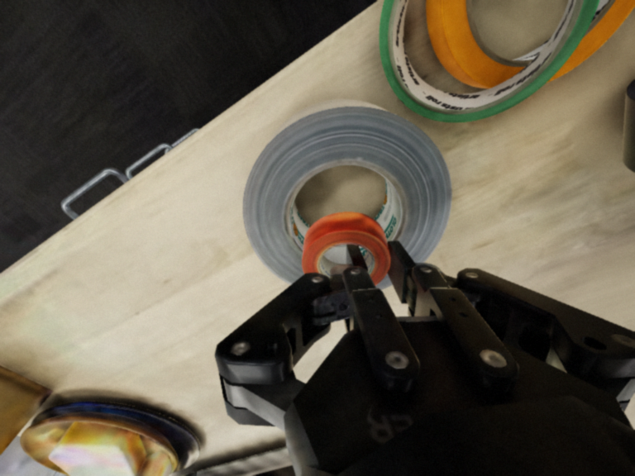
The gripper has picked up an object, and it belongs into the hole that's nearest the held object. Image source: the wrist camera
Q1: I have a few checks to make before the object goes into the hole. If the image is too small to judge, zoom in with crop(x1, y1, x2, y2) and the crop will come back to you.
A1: crop(230, 80, 450, 300)
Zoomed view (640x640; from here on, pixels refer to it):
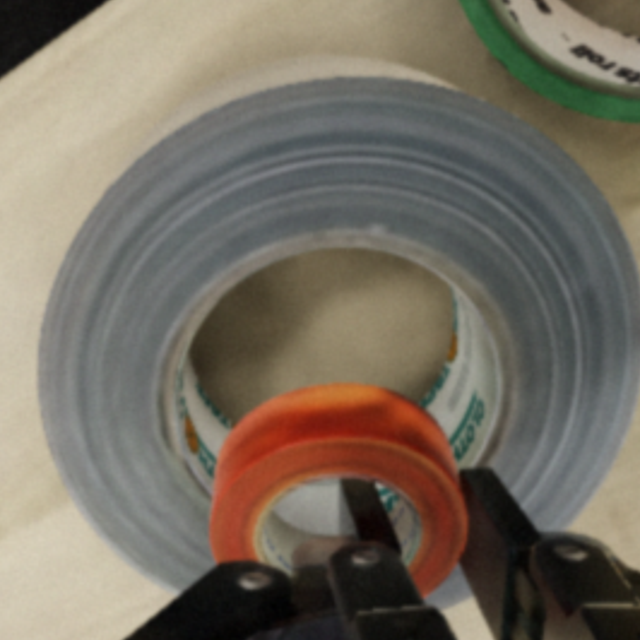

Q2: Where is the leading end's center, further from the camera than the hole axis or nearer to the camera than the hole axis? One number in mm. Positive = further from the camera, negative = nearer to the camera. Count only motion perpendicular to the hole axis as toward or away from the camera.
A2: 11.7

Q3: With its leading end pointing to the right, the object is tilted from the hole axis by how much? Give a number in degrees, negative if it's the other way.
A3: 2

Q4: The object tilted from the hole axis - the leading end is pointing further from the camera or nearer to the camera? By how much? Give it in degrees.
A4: 5° nearer

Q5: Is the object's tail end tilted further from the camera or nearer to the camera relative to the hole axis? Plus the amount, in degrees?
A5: 5° further
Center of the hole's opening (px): [336, 409]
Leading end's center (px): [333, 482]
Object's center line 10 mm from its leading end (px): [337, 511]
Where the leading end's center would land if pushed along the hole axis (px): [329, 454]
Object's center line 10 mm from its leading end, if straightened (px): [337, 507]
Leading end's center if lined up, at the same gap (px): [341, 435]
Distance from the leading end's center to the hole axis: 12.2 mm
